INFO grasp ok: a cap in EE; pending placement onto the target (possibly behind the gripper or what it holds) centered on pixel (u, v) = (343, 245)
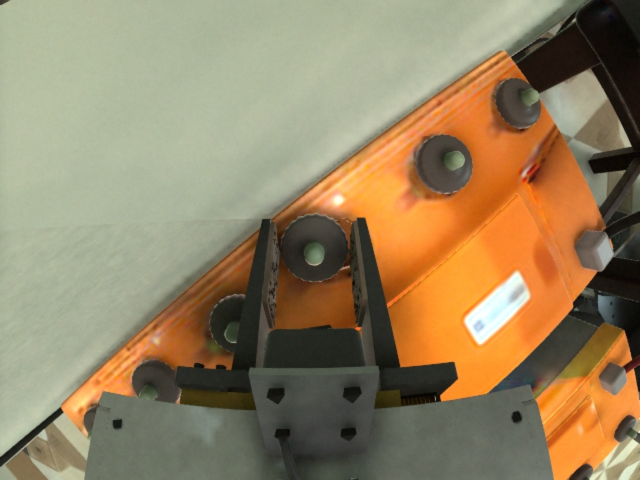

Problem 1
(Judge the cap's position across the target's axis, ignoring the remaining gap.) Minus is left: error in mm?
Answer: -16.1 mm
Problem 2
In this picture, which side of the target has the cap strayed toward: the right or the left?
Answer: It has strayed toward the left.
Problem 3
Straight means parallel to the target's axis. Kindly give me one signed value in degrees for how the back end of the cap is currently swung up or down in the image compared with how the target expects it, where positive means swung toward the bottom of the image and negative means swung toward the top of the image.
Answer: +7°
